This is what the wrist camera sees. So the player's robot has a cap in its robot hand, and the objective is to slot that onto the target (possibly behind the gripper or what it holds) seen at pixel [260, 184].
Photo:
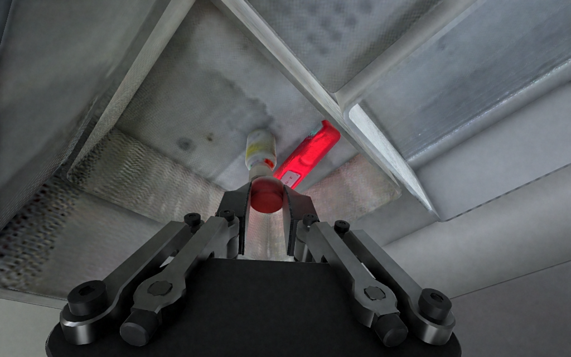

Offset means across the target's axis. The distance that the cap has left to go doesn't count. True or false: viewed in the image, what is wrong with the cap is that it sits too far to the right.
True
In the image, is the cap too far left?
No
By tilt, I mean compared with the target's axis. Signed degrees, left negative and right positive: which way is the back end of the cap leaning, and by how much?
-4.4°
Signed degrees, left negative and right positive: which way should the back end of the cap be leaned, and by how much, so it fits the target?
+4.4°
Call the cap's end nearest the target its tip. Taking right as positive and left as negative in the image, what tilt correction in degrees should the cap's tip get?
-4.4°
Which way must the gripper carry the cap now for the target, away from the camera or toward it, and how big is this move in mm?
Away from the camera, 3.5 mm.
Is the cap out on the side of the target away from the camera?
No
